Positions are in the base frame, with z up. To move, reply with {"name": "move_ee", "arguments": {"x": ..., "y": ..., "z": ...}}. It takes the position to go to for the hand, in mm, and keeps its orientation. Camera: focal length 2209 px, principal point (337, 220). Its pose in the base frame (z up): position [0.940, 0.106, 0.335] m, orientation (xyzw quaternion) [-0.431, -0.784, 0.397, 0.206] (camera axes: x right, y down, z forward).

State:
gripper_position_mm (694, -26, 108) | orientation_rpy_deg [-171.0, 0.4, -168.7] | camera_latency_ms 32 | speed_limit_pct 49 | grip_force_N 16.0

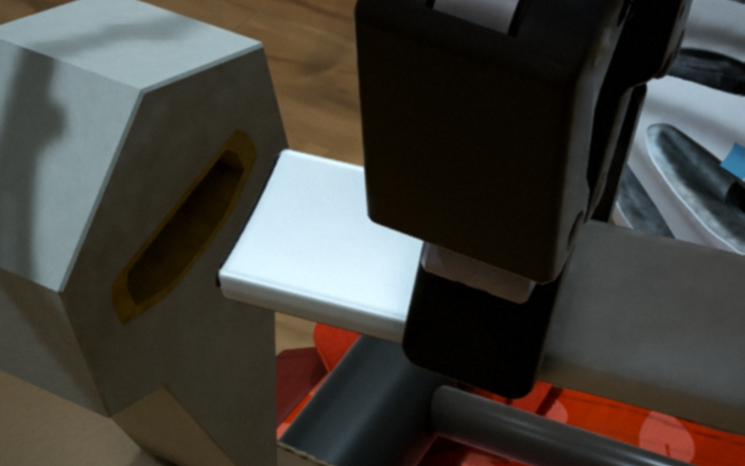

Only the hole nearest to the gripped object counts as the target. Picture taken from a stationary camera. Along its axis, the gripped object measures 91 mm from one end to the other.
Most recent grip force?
16.0 N
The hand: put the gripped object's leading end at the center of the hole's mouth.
{"name": "move_ee", "arguments": {"x": 683, "y": -48, "z": 90}}
